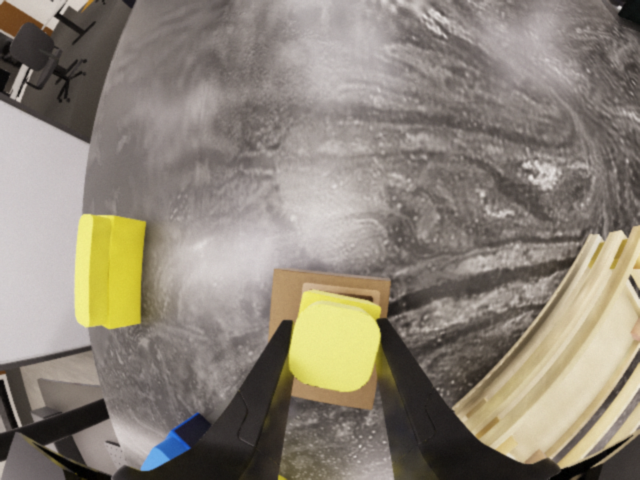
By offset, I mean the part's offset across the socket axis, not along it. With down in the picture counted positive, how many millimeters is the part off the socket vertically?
-2 mm
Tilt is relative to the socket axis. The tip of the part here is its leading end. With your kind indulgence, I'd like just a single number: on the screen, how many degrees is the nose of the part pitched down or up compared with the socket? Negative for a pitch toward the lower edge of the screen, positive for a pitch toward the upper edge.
-4°
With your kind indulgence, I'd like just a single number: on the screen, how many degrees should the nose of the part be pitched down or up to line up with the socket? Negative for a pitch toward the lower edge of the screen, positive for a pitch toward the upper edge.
+4°
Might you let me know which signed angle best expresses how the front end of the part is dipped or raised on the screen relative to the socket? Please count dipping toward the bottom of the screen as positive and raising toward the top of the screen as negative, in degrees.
+4°
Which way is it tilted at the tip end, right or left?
left
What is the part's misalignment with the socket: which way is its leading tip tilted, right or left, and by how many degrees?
Left, 10 degrees
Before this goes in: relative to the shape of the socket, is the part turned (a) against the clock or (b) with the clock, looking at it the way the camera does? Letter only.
b
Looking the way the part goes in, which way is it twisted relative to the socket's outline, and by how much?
Clockwise, 6°
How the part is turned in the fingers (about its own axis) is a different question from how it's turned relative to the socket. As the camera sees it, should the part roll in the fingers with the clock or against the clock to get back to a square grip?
against the clock
